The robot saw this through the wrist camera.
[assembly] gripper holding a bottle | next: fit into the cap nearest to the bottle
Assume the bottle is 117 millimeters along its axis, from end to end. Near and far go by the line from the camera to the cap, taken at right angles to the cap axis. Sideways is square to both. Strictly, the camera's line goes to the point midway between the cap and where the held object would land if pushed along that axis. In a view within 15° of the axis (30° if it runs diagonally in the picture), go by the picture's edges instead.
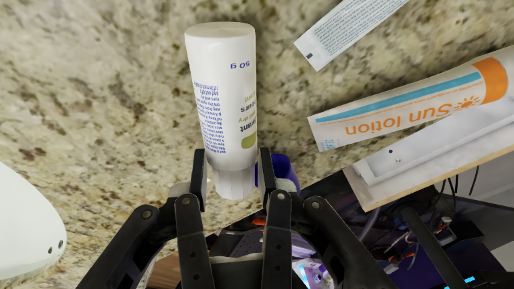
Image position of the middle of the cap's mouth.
[270, 169]
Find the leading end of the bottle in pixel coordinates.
[235, 184]
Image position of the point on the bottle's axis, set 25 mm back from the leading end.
[232, 162]
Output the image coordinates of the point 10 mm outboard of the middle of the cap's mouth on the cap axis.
[266, 162]
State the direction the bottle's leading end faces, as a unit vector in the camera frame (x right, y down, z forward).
[0.00, 0.78, 0.62]
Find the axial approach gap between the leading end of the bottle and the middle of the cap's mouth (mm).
11.7
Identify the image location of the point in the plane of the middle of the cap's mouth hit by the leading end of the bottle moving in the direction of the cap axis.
[241, 191]
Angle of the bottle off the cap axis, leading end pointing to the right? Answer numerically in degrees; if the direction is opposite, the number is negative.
-23
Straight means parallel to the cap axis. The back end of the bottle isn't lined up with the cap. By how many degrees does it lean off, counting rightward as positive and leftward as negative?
+23°
